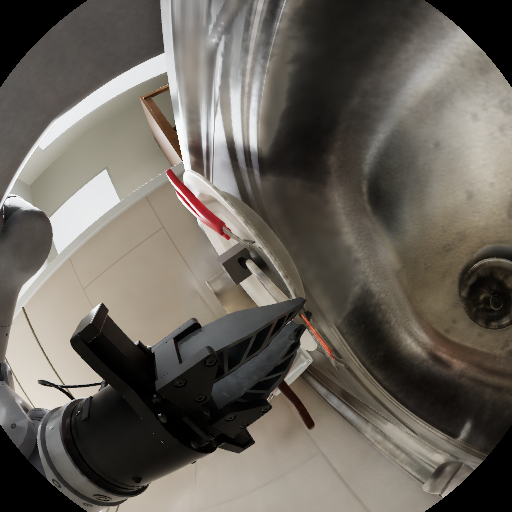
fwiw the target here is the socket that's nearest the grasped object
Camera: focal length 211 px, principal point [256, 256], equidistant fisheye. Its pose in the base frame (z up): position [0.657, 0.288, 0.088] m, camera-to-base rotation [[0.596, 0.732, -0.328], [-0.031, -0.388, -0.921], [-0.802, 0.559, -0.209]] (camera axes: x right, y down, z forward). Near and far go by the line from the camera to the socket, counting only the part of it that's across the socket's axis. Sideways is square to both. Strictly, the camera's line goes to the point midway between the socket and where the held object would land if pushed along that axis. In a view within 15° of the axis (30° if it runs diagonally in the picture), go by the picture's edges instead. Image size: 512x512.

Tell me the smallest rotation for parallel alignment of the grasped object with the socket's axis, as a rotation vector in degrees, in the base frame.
[-5, 4, 5]
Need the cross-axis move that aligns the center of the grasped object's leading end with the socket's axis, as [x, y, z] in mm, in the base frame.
[0.7, -0.6, 1.8]
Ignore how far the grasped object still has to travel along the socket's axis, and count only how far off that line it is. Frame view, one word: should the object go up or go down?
down
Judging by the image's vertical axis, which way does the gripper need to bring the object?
Down
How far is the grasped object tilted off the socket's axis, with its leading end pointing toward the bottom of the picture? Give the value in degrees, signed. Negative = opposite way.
-8.1
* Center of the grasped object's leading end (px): [250, 264]
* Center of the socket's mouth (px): [243, 263]
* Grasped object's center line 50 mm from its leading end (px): [267, 285]
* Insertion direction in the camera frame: [-0.34, -0.14, 0.93]
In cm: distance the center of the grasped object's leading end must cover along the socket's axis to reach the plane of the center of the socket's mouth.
Hard to tell from this far: roughly 1.00 to 3.40 cm. A closer look would settle it.
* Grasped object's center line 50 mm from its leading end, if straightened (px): [270, 276]
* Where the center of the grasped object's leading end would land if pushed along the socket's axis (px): [244, 261]
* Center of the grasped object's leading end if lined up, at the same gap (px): [249, 266]
